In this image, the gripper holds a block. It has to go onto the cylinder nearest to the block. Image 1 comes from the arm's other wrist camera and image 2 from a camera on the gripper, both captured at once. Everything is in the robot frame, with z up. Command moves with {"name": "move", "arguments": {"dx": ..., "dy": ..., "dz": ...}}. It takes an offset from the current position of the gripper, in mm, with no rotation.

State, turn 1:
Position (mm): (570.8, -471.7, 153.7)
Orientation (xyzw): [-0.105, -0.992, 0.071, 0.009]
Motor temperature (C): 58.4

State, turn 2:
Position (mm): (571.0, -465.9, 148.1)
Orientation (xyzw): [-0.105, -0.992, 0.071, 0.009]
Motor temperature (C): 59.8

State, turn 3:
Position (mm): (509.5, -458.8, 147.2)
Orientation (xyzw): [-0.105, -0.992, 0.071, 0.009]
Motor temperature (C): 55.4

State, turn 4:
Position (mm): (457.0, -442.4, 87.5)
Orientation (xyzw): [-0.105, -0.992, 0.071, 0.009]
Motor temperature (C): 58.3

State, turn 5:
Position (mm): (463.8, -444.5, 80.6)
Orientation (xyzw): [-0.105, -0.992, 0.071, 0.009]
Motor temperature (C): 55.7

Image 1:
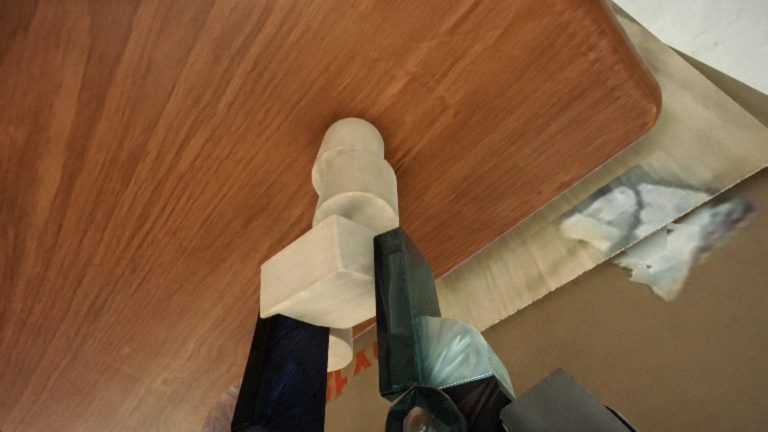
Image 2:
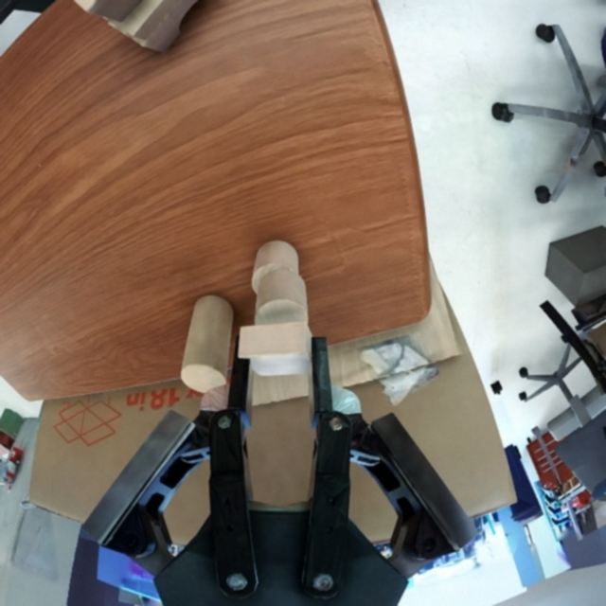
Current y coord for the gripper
-444.5
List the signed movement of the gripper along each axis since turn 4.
(6.8, -2.1, -6.9)
